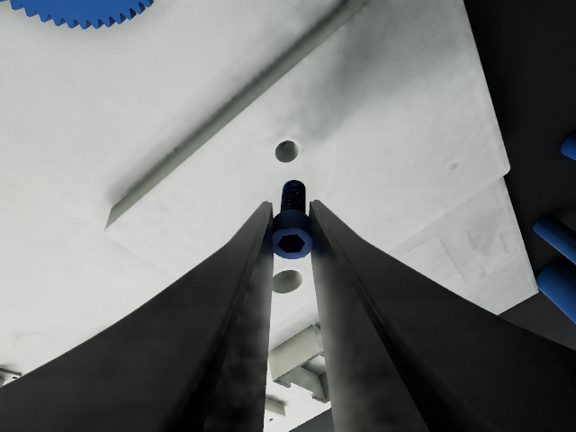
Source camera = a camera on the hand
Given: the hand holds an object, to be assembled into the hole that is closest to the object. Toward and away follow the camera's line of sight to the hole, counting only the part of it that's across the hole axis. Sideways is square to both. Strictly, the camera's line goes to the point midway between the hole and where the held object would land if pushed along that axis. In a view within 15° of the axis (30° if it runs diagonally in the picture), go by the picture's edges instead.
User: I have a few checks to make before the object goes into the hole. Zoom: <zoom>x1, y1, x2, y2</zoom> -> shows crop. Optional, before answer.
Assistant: <zoom>220, 90, 390, 260</zoom>
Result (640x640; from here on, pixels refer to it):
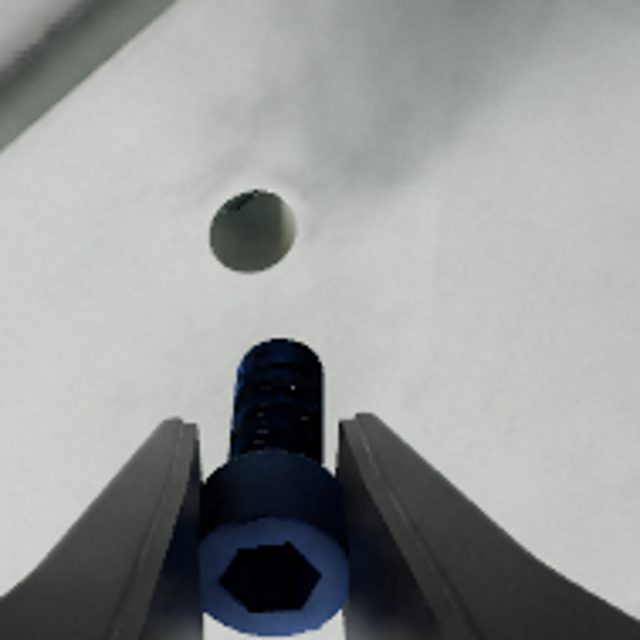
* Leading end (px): (280, 373)
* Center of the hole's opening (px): (253, 232)
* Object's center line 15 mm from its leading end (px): (275, 470)
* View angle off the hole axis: 30 degrees
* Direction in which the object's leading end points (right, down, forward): [0.04, -0.61, 0.79]
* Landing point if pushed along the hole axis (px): (242, 287)
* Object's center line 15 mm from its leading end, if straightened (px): (322, 469)
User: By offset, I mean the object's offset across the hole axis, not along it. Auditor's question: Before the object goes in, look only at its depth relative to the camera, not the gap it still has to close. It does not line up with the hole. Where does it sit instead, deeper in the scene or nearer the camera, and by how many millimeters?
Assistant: Deeper in the scene, 5.1 mm
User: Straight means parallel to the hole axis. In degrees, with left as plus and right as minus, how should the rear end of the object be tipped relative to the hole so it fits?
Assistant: -14°
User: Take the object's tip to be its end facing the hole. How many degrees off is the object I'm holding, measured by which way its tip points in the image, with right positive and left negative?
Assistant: 14°
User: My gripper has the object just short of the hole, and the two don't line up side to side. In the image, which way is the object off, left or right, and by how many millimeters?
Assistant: Left, 3.4 mm
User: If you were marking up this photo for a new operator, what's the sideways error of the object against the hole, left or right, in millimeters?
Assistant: Left, 3.4 mm
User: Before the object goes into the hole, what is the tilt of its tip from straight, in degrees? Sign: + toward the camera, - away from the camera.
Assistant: -6°
